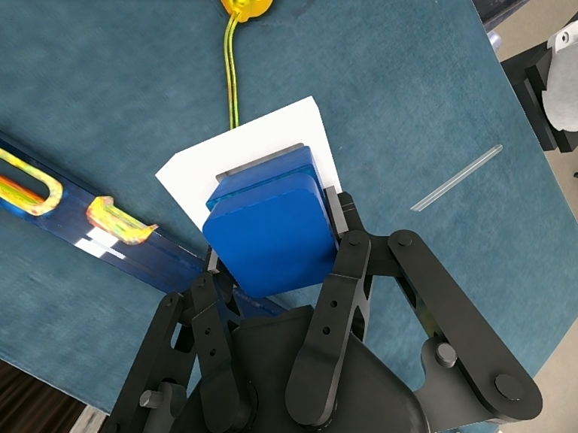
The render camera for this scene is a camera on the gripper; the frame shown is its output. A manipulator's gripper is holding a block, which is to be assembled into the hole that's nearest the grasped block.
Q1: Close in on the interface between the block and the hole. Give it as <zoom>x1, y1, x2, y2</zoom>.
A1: <zoom>190, 40, 440, 290</zoom>
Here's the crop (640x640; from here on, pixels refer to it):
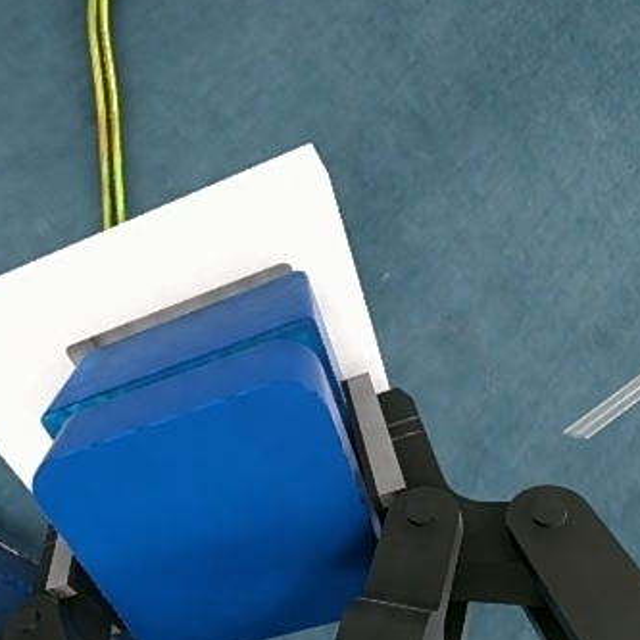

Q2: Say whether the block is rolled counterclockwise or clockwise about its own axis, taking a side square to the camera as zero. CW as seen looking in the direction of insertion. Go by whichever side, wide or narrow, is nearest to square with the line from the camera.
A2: counterclockwise

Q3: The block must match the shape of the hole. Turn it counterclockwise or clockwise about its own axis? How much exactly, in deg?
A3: clockwise, 1°

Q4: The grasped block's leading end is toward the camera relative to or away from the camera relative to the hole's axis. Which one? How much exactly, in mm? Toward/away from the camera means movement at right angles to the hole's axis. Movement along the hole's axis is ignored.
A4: away, 1 mm

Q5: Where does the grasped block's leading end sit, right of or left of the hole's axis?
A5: right

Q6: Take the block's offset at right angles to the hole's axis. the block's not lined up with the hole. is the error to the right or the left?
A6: to the right

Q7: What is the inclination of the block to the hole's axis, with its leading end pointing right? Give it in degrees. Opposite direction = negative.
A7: 3

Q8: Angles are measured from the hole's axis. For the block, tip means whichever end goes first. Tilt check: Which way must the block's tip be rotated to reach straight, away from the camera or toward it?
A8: The tip must be rotated 5° toward the camera.

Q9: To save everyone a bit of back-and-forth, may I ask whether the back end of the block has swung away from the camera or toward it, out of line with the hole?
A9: Toward
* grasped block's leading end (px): (235, 415)
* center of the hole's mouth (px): (220, 404)
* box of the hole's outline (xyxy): [62, 259, 357, 511]
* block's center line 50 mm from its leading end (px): (222, 530)
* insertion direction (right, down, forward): [-0.02, -0.60, 0.80]
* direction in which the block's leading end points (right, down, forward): [0.03, -0.53, 0.85]
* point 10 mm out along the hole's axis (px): (219, 424)
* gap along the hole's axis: 4 mm
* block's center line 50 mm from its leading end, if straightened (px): (234, 546)
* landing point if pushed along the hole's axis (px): (235, 406)
